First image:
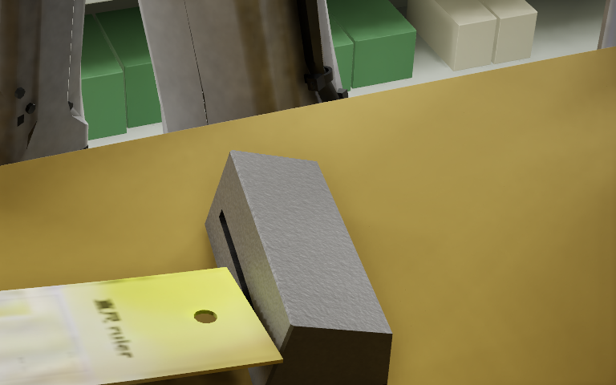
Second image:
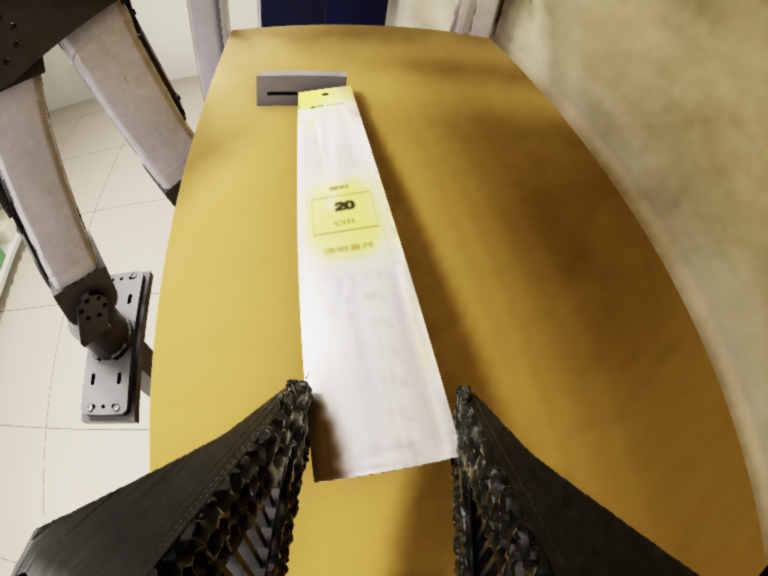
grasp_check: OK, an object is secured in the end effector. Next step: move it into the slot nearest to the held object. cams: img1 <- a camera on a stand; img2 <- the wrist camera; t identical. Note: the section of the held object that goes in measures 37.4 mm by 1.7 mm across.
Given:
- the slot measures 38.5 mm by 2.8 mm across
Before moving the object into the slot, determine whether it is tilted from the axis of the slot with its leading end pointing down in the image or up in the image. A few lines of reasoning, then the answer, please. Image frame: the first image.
Leading end at (253, 312)
50 mm back along its center line: (25, 335)
If it were straight, that would be at (26, 293)
The difference has a component of 42.0 px down in the image
At about 4.89 px/mm, that's 42.0 / 4.89 = 8.6 mm
Its back end leans asin(8.6 / 50) = 10° that way, so its leading end points up in the image
Answer: Up
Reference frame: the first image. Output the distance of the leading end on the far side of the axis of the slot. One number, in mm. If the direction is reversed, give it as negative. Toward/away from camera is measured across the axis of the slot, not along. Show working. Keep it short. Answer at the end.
The first image: leading end at (253, 312), slot at (236, 262)
The second image: leading end at (324, 89), slot at (293, 93)
Let g be the gap along the axis, d the offset away from the first image's camera, and s the offset downward in the first image
s ≈ 11.1 mm
In the first image it looks -4.9 mm out along the axis: 0.94 g + 0.34 d - 0.01 s = -4.9
In the second image it looks -13.6 mm out along the axis: 0.24 g + 0.91 d + 0.35 s = -13.6
Solving: g = 2.1 mm, d = -19.8 mm
Answer: -19.8
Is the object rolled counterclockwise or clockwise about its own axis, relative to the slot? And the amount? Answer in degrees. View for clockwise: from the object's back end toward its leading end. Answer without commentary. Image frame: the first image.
Counterclockwise, 9°
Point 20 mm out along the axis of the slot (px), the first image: (154, 254)
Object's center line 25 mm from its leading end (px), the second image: (326, 101)
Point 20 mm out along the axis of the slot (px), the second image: (289, 99)
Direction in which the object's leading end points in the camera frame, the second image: [-0.17, -0.75, 0.64]
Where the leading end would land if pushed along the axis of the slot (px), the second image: (324, 88)
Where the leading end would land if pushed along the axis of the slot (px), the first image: (261, 313)
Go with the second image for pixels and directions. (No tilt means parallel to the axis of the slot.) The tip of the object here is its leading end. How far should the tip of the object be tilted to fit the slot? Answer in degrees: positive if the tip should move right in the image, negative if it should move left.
+5°
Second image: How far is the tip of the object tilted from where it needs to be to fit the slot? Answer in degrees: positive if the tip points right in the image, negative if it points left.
-5°
